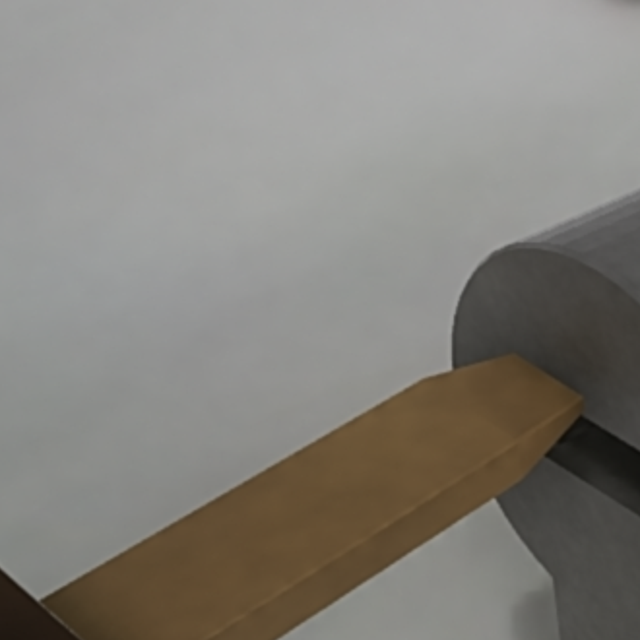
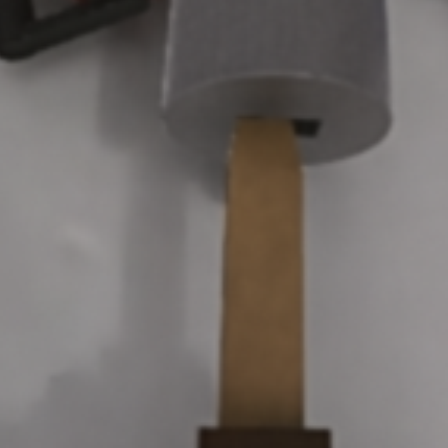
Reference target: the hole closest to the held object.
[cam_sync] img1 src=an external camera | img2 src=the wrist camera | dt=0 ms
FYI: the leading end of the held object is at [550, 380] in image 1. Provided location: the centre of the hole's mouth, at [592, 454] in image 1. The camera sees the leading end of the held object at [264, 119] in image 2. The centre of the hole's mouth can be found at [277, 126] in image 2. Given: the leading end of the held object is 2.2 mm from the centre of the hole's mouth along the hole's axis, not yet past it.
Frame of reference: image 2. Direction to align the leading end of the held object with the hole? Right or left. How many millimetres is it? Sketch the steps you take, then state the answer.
Leading end at [264, 119], hole at [277, 126]
Gap along the axis ≈ 2.2 mm
Pushed straight in, it lands at [264, 107]
Its miss has a component of 13.1 px left
Scale that way ≈ 5.89 px/mm
Offset = 13.1 / 5.89 = 2.2 mm
=> 2.2 mm right
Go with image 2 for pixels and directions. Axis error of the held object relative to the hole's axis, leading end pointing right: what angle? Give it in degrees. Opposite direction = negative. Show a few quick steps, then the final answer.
Leading end at [264, 119]
30 mm back along its center line: [261, 312]
If it were straight, that would be at [260, 309]
The difference has a component of 1.5 px right
At about 6.78 px/mm, that's 1.5 / 6.78 = 0.2 mm
Its rear end leans asin(0.2 / 30) = 0° that way
=> 0
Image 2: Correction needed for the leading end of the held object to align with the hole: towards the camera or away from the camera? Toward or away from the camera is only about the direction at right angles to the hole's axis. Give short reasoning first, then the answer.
Image 2: leading end at [264, 119], hole at [277, 126]
Image 1: leading end at [550, 380], hole at [592, 454]
Let g be the gap along the axis, d the offset away from image 2's camera, and s the offset to the right in image 2
s ≈ -2.2 mm
In image 2 it looks -1.1 mm out along the axis: 0.92 g + 0.39 d = -1.1
In image 1 it looks -7.5 mm across the axis (down is positive): 0.76 d + 0.65 s = -7.5
Solving: g = 2.2 mm, d = -8.0 mm
=> Away
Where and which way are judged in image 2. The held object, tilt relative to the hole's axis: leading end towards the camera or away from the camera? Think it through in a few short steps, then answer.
If it were straight, the held object would be seen about 66° from end-on
It's seen about 71° from end-on
Its rear end leans 71 - 66 = 5° away from the camera, so its leading end points towards the camera
=> Towards
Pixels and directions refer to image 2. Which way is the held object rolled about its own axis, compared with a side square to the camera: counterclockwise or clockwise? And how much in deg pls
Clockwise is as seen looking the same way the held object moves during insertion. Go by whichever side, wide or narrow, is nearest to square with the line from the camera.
7° clockwise
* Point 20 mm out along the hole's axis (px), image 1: [414, 554]
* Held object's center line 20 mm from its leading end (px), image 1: [366, 493]
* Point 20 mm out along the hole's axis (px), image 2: [275, 241]
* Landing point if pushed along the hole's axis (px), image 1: [568, 371]
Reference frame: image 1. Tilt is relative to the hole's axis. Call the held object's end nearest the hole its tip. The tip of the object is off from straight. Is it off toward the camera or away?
toward
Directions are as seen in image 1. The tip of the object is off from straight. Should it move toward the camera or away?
away
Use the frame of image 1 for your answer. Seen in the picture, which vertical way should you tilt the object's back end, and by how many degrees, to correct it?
Up, 4°
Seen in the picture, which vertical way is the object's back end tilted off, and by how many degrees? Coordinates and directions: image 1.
Down, 4°
